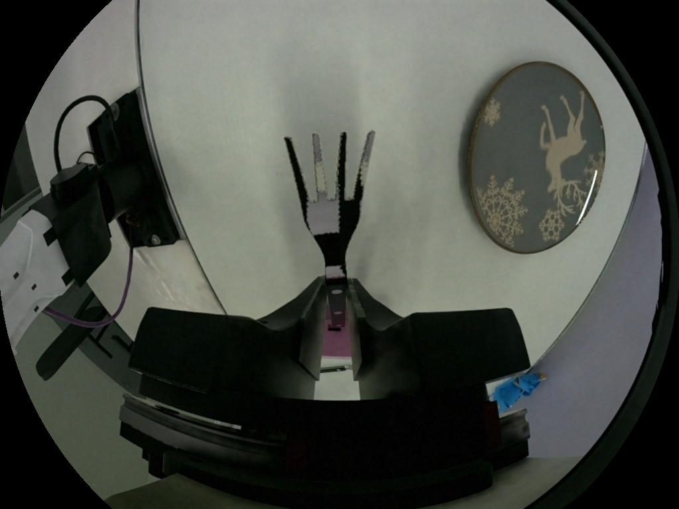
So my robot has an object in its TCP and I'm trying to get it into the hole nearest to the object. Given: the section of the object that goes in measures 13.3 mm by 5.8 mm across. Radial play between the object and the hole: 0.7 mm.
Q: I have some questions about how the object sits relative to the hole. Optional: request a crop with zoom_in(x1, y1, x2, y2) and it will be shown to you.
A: zoom_in(290, 270, 390, 370)
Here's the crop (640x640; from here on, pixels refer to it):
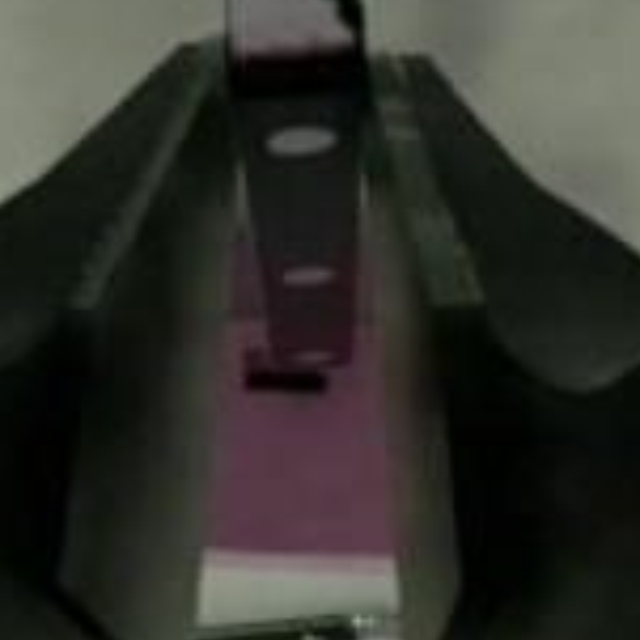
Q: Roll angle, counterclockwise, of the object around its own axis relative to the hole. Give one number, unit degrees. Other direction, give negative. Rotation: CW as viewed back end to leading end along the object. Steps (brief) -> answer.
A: Across its leading end, its midline runs from (286, 359) to (337, 354)
Matched to the hole, that would run from (286, 356) to (337, 358)
So it's rolled about 7° counterclockwise
Answer: 7
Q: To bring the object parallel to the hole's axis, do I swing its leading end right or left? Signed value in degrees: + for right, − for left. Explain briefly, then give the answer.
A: Leading end at (312, 357)
50 mm back along its center line: (308, 272)
If it were straight, that would be at (310, 274)
The difference has a component of 2.0 px left
At about 7.7 px/mm, that's 2.0 / 7.7 = 0.3 mm
Its back end leans asin(0.3 / 50) = 0° that way
Answer: 0
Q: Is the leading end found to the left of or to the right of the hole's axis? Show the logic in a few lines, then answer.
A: Leading end at (312, 357), hole at (283, 370)
Gap along the axis ≈ 10.1 mm
Pushed straight in, it lands at (312, 370)
Its miss has a component of 28.4 px right
Scale that way ≈ 5.98 px/mm
Offset = 28.4 / 5.98 = 4.7 mm
Answer: right
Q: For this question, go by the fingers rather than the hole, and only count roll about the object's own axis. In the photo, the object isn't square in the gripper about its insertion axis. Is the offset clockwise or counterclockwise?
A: Counterclockwise
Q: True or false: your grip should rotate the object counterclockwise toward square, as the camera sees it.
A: False
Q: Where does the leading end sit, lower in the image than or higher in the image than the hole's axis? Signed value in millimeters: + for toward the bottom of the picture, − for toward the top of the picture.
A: -0.1
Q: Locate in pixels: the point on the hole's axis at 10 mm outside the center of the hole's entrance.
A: (282, 358)
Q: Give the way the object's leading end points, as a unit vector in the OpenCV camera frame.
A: [0.01, 0.50, 0.86]
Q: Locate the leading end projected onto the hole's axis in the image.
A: (282, 357)
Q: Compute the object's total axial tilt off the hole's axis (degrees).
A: 0°
